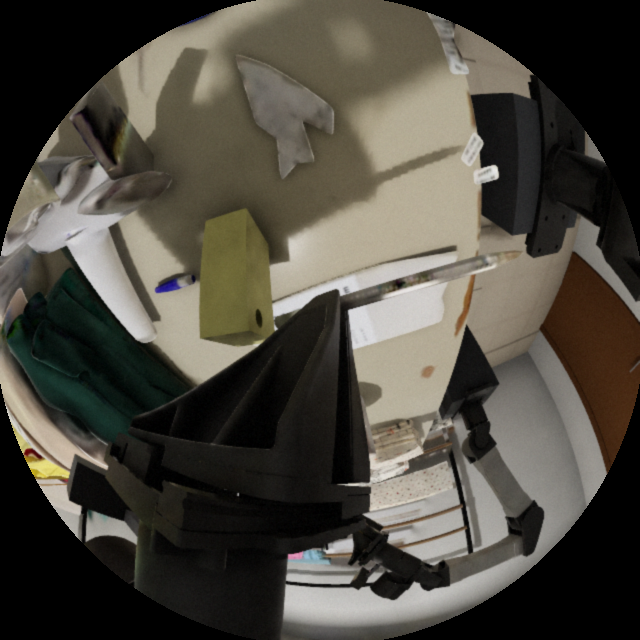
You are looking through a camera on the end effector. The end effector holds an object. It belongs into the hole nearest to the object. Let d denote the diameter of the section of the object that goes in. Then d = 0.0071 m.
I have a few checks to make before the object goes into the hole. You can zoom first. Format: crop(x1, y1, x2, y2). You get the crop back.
crop(210, 270, 310, 370)
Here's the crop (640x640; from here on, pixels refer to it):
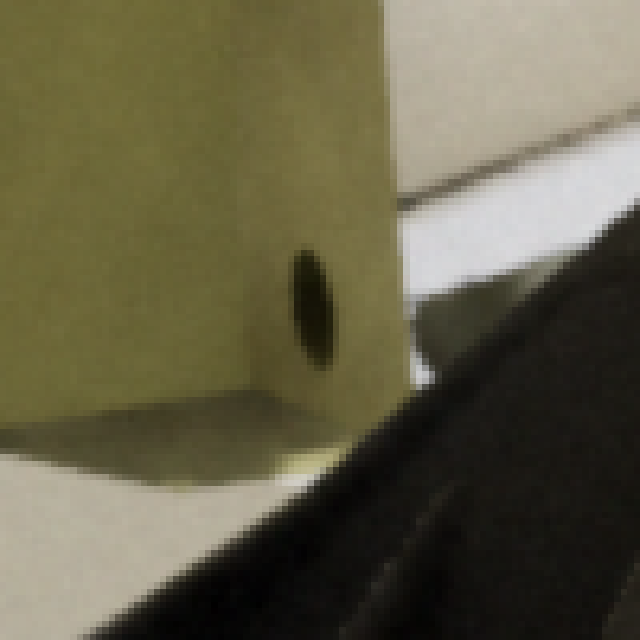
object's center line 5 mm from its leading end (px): (487, 323)
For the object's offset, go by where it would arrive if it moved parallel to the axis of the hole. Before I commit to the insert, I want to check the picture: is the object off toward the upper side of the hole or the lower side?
It's off toward the lower side in the picture.
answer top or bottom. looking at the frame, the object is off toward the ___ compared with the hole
bottom
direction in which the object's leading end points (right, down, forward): [-0.88, 0.25, 0.40]
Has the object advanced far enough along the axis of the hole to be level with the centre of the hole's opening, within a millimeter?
no
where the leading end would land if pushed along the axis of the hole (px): (327, 356)
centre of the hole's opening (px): (314, 309)
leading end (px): (438, 339)
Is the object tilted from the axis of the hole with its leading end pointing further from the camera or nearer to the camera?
further
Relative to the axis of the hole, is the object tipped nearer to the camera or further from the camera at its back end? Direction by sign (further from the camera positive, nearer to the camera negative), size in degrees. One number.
-20
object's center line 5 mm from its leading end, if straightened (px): (496, 329)
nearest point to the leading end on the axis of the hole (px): (426, 290)
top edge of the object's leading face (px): (427, 296)
